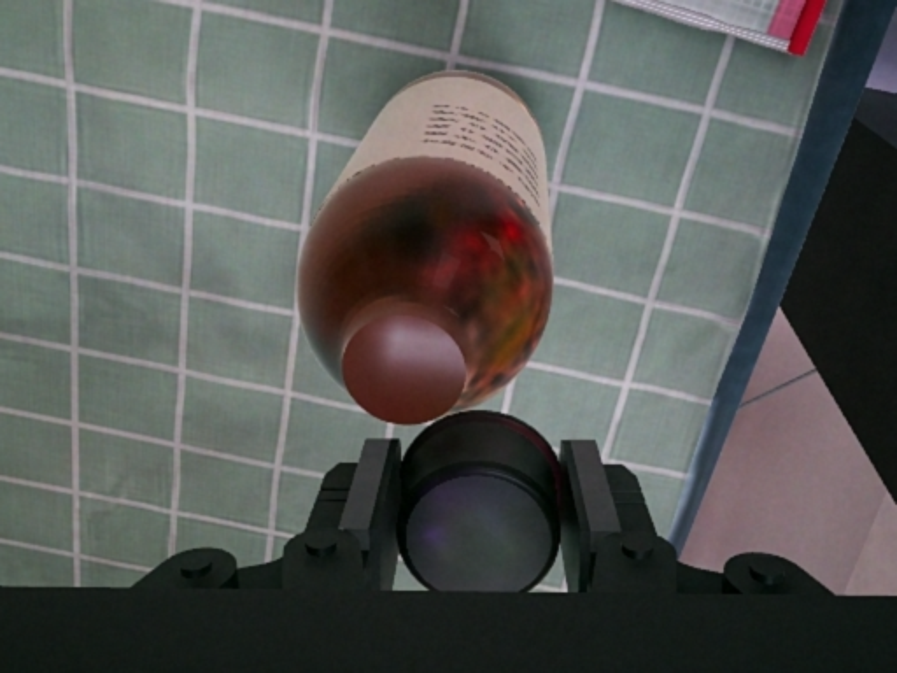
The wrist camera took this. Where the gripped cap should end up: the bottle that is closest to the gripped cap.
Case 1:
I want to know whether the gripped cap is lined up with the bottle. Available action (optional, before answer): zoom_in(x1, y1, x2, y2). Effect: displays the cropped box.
zoom_in(290, 160, 760, 630)
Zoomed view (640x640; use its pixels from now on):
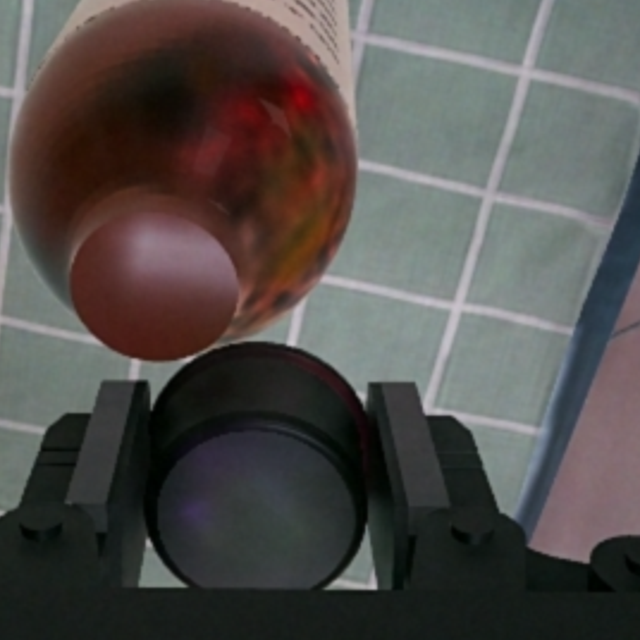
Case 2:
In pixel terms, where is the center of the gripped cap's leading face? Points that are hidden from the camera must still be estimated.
(258, 443)
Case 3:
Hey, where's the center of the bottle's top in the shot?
(153, 289)
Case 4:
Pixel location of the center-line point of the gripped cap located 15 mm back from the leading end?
(255, 495)
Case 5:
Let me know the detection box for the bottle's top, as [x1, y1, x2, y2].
[68, 211, 238, 362]
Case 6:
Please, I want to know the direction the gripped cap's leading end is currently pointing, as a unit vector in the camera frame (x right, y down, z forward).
[0.06, -0.33, 0.94]
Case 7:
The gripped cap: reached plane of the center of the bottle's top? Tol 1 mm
No
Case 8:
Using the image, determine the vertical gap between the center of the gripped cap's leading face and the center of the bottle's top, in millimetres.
13.9 mm
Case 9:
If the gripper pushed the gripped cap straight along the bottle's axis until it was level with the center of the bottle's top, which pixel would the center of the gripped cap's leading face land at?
(262, 391)
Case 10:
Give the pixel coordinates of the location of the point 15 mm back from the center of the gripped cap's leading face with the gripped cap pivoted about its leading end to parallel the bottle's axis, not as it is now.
(253, 506)
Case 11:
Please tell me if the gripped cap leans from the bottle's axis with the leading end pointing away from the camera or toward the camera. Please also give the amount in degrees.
Away, 7°
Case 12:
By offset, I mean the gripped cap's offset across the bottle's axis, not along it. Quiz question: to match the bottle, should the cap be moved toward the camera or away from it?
Toward it
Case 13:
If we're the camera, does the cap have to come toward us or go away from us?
toward us
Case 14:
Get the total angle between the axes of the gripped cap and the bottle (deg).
7°
